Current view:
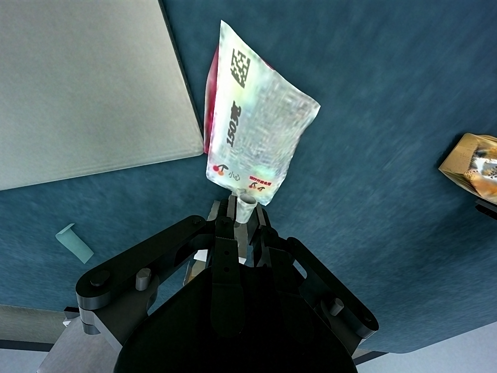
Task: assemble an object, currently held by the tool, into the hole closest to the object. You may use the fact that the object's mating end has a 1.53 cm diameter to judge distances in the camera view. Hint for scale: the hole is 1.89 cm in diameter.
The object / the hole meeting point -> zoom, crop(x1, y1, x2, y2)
crop(180, 180, 280, 280)
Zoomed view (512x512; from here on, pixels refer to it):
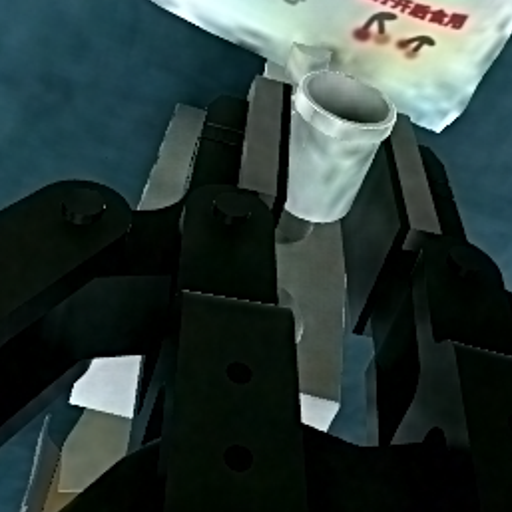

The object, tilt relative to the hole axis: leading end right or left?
right

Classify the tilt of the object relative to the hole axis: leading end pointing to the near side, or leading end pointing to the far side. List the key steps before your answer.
If it were straight, the object would be seen about 49° from end-on
It's seen about 55° from end-on
Its rear end leans 55 - 49 = 6° to the far side, so its leading end points to the near side
Answer: near side

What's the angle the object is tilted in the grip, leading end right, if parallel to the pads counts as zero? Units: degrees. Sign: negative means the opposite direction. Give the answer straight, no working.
0

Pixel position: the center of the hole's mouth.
x=257, y=315

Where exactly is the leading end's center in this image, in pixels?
x=309, y=198

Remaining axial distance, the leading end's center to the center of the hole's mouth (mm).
32.3 mm

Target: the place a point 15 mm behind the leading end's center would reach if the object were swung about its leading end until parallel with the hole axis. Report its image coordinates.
x=336, y=135

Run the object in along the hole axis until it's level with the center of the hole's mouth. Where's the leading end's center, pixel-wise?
x=258, y=315
